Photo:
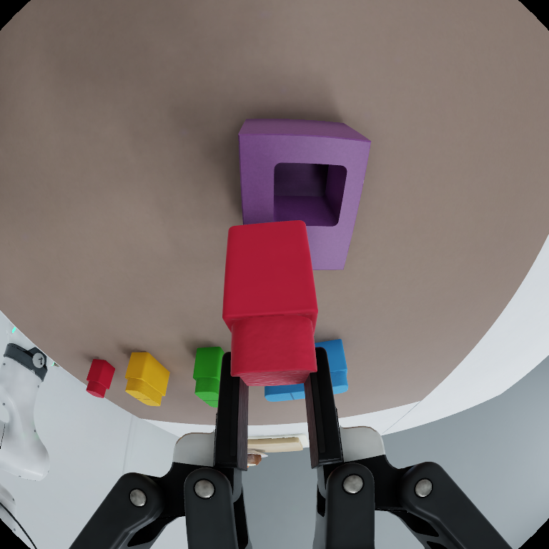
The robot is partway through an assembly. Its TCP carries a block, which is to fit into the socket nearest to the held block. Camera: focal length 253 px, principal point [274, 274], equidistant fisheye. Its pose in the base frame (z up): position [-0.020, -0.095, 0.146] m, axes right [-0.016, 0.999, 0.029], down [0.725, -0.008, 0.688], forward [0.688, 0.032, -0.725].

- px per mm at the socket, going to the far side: 2.0
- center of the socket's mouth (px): [309, 196]
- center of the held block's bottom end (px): [269, 247]
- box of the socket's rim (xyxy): [273, 162, 348, 226]
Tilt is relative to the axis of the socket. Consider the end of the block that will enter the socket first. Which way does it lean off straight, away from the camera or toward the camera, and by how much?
Toward the camera, 12°
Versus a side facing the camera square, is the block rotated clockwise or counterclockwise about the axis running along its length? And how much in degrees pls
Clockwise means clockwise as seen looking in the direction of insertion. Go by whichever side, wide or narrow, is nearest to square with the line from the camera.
counterclockwise, 4°
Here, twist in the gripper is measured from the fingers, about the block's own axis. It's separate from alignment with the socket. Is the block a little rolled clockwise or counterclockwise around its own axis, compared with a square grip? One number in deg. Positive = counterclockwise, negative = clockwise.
3
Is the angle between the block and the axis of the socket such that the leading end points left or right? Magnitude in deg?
right, 1°
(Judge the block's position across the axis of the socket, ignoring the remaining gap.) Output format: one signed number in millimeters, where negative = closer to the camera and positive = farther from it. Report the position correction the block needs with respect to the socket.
-13.8
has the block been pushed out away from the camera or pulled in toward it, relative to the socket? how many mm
pushed out away from the camera, 13.8 mm
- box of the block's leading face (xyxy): [226, 218, 305, 271]
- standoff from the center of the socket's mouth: 15.4 mm
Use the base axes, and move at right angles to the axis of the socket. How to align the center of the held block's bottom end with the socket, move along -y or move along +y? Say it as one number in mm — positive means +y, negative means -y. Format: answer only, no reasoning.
17.6
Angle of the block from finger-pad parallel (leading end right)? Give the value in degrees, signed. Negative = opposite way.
0
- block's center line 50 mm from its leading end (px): [274, 364]
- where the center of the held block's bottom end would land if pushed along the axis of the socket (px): [269, 228]
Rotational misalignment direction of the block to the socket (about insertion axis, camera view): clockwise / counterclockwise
counterclockwise
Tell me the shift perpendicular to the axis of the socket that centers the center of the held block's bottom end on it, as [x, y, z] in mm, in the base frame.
[-17.1, 17.6, 0.0]
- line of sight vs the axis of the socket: 27°
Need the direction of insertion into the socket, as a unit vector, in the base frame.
[0.00, 0.00, -1.00]
